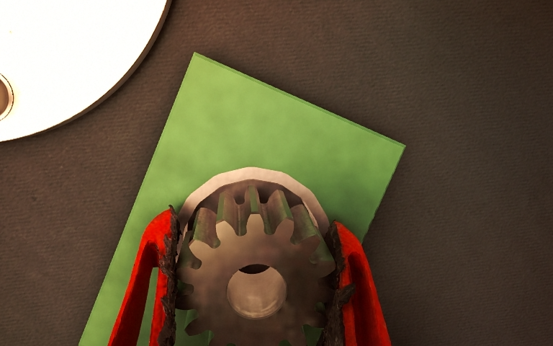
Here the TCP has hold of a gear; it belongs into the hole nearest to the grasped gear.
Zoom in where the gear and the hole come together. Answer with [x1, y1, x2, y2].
[80, 76, 350, 346]
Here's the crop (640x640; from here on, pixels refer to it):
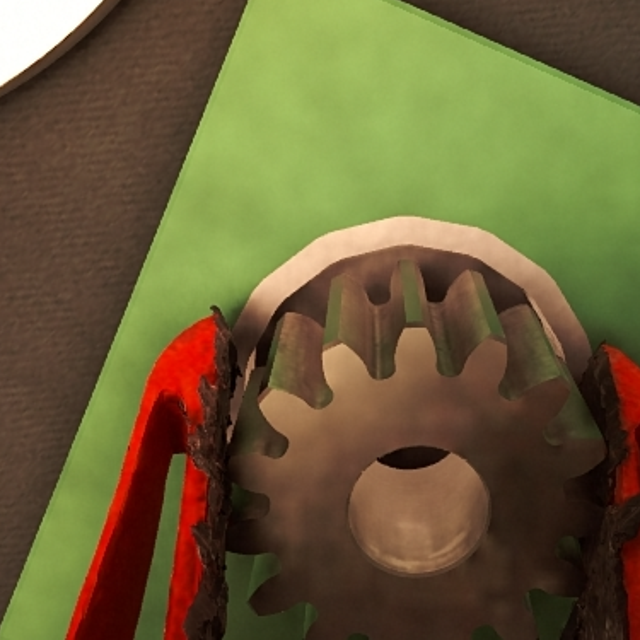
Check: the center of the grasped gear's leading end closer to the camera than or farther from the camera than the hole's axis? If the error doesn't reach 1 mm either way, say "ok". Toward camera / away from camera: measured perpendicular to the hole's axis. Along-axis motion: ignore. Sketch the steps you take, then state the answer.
Leading end at [409, 415], hole at [408, 407]
Gap along the axis ≈ 2.7 mm
Pushed straight in, it lands at [408, 409]
Its miss has a component of 1.9 px farther from the camera
Scale that way ≈ 7.22 px/mm
Offset = 1.9 / 7.22 = 0.3 mm
Final answer: ok
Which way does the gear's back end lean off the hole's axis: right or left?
Left
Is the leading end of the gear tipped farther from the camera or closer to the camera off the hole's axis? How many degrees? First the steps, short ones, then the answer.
If it were straight, the gear would be seen about 19° from end-on
It's seen about 24° from end-on
Its back end leans 24 - 19 = 5° farther from the camera, so its leading end points closer to the camera
Final answer: Closer, 5 degrees
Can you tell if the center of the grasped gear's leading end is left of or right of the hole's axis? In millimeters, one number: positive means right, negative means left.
-0.1
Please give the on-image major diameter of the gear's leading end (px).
325 px
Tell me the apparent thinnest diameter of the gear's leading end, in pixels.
299 px
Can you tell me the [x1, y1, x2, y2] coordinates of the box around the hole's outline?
[243, 246, 570, 561]
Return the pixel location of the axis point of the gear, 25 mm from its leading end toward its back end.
[418, 510]
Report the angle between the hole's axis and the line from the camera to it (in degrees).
18 degrees
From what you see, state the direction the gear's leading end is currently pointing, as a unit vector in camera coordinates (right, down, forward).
[-0.09, -0.23, 0.97]
